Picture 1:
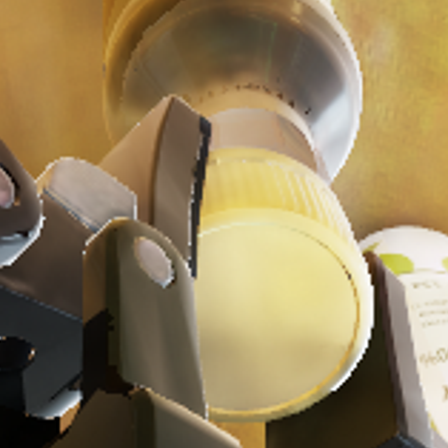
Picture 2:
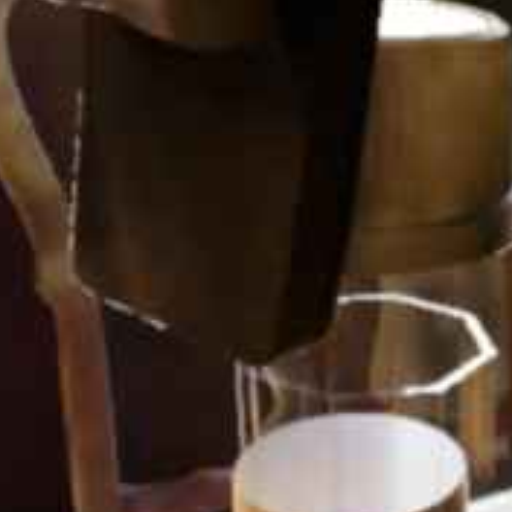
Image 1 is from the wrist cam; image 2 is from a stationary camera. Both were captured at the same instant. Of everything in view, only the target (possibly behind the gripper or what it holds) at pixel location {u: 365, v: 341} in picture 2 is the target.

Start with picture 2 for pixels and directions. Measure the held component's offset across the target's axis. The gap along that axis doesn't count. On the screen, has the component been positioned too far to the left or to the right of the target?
It has been positioned too far to the left.

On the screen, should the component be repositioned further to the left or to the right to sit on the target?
It should be repositioned further to the right.

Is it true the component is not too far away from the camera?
Yes

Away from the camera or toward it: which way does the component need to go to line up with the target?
away
